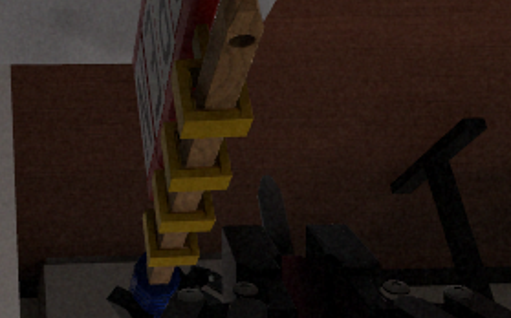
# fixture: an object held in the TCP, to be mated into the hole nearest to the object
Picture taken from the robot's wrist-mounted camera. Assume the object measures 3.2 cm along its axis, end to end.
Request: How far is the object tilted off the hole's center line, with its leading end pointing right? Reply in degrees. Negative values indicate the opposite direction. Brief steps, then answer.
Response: Leading end at (266, 176)
20 mm back along its center line: (284, 270)
If it were straight, that would be at (285, 272)
The difference has a component of 1.0 px left
At about 5.01 px/mm, that's 1.0 / 5.01 = 0.2 mm
Its back end leans asin(0.2 / 20) = 1° that way, so its leading end points right
=> 1
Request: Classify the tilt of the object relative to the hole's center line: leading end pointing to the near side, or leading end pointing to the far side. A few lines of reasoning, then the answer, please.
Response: Leading end at (266, 176)
20 mm back along its center line: (284, 270)
If it were straight, that would be at (285, 272)
The difference has a component of 2.2 px to the near side
At about 1.19 px/mm, that's 2.2 / 1.19 = 1.8 mm
Its back end leans asin(1.8 / 20) = 5° that way, so its leading end points to the far side
=> Far side
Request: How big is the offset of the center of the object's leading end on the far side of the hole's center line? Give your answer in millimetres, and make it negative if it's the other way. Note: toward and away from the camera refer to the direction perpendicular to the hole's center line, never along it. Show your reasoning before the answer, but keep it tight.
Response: Leading end at (266, 176), hole at (241, 41)
Gap along the axis ≈ 34.1 mm
Pushed straight in, it lands at (237, 35)
Its miss has a component of 6.1 px to the near side
Scale that way ≈ 1.83 px/mm
Offset = 6.1 / 1.83 = 3.3 mm
=> -3.3
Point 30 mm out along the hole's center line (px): (266, 162)
